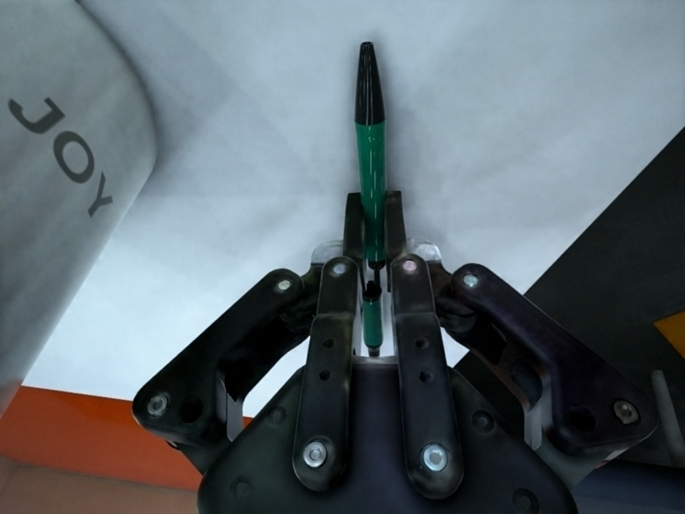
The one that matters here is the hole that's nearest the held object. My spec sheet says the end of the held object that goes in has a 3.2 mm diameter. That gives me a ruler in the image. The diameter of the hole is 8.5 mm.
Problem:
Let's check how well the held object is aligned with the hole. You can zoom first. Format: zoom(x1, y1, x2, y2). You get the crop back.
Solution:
zoom(320, 210, 420, 310)
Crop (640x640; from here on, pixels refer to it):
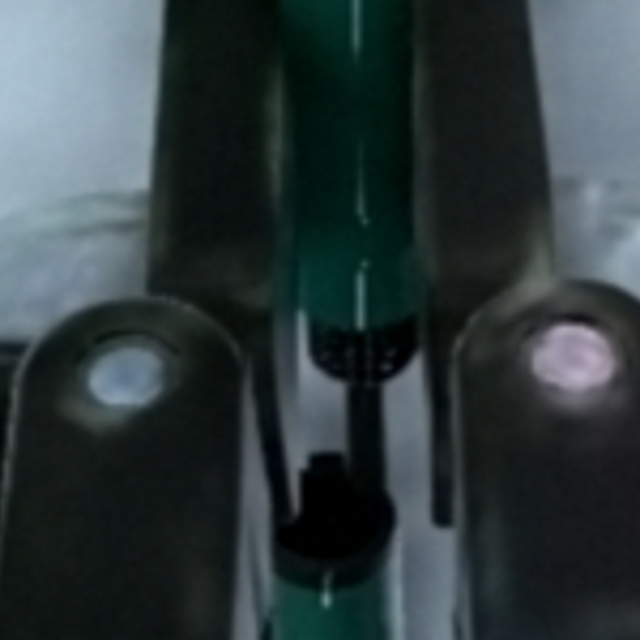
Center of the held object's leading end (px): (368, 481)
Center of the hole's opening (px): (324, 517)
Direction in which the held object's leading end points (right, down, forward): [0.10, 0.70, 0.71]
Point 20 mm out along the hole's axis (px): (314, 325)
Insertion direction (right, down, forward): [0.09, 0.74, 0.66]
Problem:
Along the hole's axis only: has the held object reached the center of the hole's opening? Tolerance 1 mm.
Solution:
Yes
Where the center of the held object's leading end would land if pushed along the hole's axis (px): (368, 487)
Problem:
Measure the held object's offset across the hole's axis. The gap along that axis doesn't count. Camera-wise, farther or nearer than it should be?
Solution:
Farther
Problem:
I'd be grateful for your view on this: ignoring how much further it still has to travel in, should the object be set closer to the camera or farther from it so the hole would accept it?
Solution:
closer
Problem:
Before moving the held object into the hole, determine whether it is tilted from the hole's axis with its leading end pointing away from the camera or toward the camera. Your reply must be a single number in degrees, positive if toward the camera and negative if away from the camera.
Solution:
-4
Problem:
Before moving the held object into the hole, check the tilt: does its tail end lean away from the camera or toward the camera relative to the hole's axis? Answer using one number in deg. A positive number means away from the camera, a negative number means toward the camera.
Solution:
-4
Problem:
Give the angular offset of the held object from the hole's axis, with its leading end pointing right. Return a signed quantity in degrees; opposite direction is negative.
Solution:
0
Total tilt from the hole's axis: 4 degrees
